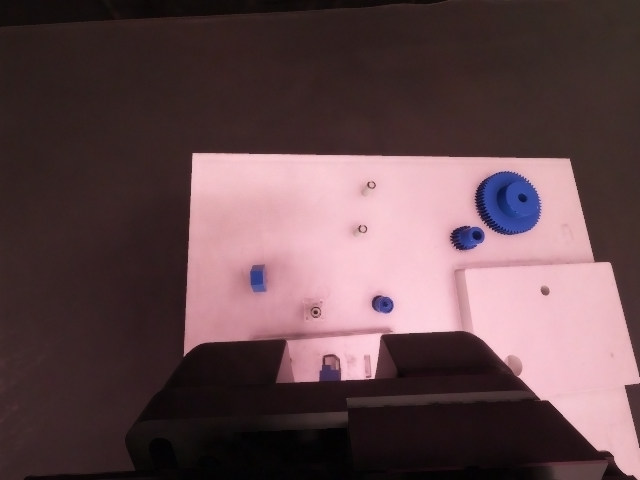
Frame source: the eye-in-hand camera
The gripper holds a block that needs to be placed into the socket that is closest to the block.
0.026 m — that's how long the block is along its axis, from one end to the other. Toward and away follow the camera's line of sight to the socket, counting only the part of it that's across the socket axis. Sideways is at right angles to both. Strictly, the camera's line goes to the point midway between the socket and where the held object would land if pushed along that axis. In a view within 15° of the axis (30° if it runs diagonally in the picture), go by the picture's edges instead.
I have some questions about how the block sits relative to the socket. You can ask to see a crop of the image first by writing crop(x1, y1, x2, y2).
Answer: crop(270, 310, 370, 410)
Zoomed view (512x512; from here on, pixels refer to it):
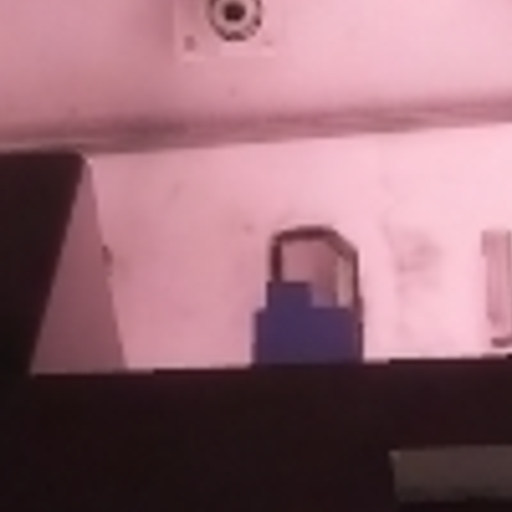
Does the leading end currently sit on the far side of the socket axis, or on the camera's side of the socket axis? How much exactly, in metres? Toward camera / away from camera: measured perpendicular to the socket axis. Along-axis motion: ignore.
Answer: 0.0063 m to the camera's side
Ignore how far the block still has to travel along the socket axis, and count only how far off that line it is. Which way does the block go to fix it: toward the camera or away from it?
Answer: Away from the camera, 6.3 mm.
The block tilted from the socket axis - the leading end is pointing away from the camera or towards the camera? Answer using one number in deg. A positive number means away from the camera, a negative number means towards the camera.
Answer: -4
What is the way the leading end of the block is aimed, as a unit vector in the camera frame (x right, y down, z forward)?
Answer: [0.00, 0.05, 1.00]
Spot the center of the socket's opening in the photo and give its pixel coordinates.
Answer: x=317, y=305
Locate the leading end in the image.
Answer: x=303, y=349
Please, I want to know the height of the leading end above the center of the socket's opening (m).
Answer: 0.0276
